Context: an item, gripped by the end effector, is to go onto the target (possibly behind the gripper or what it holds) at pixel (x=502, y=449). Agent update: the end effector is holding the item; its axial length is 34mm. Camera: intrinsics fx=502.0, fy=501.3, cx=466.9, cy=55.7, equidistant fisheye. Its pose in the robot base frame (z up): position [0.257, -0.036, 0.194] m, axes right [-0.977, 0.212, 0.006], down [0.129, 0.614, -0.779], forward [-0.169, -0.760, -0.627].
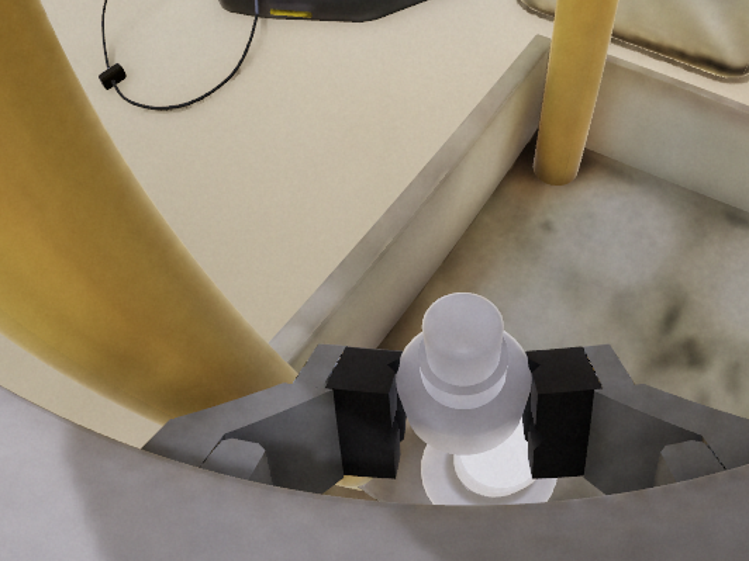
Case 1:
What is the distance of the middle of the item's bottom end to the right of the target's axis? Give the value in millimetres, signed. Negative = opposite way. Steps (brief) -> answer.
Bottom at (464, 401), target at (502, 449)
Gap along the axis ≈ 2.7 mm
Pushed straight on, it lands at (464, 403)
Its miss has a component of 37.5 px to the left
Scale that way ≈ 5.45 px/mm
Offset = 37.5 / 5.45 = 6.9 mm
Answer: -6.9
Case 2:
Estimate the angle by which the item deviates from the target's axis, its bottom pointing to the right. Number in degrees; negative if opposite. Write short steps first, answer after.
Bottom at (464, 401)
30 mm back along its center line: (463, 335)
If it were straight, that would be at (464, 357)
The difference has a component of 1.5 px to the left
At about 7.53 px/mm, that's 1.5 / 7.53 = 0.2 mm
Its rear end leans asin(0.2 / 30) = 0° that way
Answer: 0
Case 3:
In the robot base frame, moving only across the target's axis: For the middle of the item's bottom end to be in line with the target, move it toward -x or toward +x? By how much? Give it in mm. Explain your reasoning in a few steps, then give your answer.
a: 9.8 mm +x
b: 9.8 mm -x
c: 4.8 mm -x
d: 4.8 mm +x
Move to the right ≈ 6.9 mm, along [-0.98, 0.21, 0.00]
Move toward the bottom of the picture ≈ 9.5 mm, along [0.21, 0.98, 0.00]
x: 6.9 × -0.98 + 9.5 × 0.21 = -4.8 mm
Answer: c
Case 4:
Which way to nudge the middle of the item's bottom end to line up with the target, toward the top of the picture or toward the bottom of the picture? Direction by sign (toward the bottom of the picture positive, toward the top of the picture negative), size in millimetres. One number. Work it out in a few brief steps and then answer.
Bottom at (464, 401), target at (502, 449)
Gap along the axis ≈ 2.7 mm
Pushed straight on, it lands at (464, 403)
Its miss has a component of 46.5 px toward the top of the picture
Scale that way ≈ 4.91 px/mm
Offset = 46.5 / 4.91 = 9.5 mm
Answer: 9.5
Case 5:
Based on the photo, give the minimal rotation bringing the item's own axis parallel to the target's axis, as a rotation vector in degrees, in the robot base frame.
[-6, 1, 0]
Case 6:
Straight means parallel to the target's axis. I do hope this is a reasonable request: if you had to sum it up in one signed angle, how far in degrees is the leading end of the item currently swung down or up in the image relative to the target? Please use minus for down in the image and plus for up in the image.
-6°
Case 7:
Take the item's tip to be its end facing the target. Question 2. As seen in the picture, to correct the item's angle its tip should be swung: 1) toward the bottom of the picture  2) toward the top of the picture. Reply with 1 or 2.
2
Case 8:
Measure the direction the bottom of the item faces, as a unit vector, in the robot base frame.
[0.02, 0.11, -0.99]
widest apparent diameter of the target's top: 90 px
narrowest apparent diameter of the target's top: 80 px
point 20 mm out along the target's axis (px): (511, 436)
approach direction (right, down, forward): [-0.01, 0.78, 0.63]
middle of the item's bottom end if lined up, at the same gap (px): (503, 448)
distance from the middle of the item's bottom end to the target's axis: 11.7 mm
